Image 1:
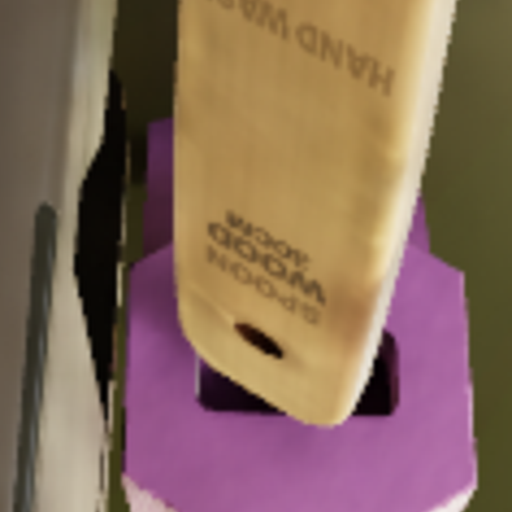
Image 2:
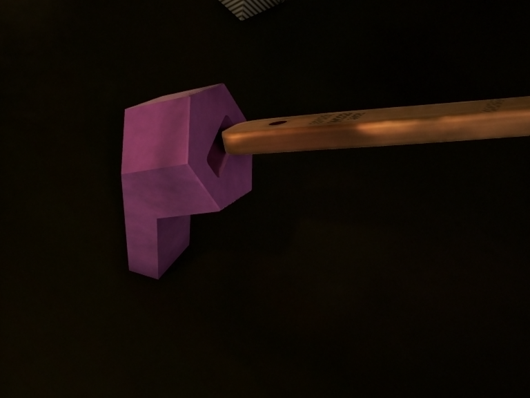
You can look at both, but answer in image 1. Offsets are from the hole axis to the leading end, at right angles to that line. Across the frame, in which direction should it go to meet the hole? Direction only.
right

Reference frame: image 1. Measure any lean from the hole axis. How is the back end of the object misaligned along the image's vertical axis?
Tilted up

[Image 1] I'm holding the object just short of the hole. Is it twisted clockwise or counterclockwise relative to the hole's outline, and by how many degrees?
Clockwise, 29 degrees.
